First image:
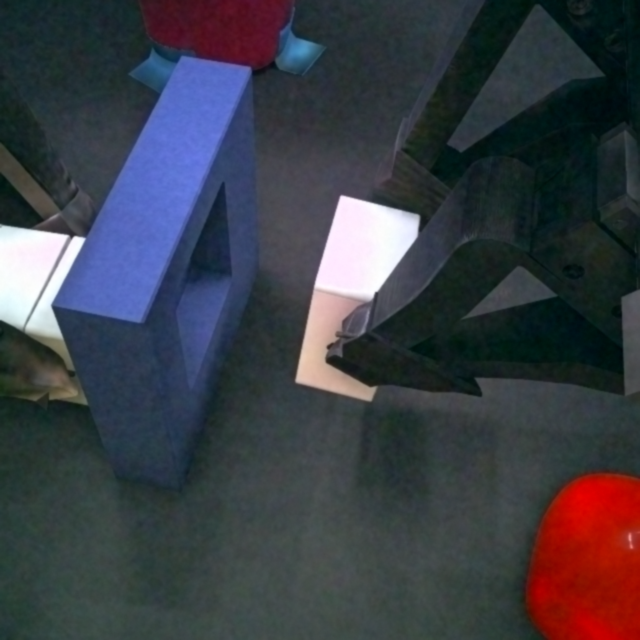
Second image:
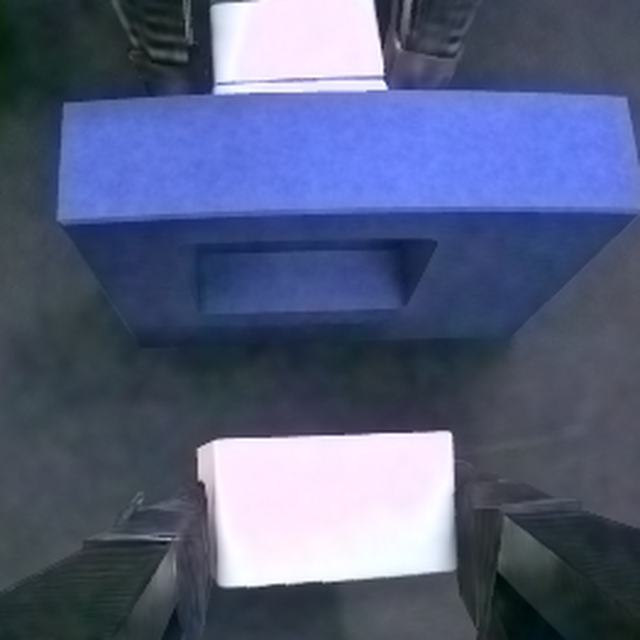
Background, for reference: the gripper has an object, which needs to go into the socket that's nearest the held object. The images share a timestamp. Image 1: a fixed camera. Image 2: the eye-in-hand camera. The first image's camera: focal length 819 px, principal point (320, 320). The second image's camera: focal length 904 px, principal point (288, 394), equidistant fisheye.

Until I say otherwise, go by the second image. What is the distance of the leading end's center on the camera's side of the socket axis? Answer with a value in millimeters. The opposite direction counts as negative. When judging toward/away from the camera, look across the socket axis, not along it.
8.6
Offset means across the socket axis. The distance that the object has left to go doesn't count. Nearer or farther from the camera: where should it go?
farther
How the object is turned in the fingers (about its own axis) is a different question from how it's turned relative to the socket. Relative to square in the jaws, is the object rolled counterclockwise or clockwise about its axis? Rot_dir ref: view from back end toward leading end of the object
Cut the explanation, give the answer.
clockwise
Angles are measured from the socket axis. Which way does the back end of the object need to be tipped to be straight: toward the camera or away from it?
The back end needs to be tipped toward the camera.
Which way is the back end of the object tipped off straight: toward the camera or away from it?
The back end is tipped away from the camera.
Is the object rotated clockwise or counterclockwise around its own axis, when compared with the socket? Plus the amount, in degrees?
clockwise, 8°
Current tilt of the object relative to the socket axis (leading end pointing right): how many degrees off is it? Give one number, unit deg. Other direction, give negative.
0
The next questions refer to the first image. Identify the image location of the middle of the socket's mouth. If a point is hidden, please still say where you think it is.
(206, 287)
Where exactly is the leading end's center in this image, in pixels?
(317, 288)
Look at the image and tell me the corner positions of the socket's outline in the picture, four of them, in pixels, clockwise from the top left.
(224, 175), (232, 279), (190, 395), (173, 298)
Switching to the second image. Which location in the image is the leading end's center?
(314, 440)
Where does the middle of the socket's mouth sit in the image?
(305, 280)
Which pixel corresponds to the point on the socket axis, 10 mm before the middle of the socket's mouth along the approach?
(307, 333)
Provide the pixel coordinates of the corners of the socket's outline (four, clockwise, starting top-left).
(175, 244), (441, 237), (405, 308), (198, 315)
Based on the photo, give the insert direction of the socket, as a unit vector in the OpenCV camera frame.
[-0.04, -0.98, 0.17]
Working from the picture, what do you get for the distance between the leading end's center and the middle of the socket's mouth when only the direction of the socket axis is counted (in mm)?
30.5 mm
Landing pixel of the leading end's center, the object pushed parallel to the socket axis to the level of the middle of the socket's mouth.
(306, 265)
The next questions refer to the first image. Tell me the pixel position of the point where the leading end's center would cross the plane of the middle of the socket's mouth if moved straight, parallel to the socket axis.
(204, 267)
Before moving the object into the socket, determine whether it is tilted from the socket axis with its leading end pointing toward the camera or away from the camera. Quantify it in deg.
toward, 4°
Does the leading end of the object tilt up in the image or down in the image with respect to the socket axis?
up
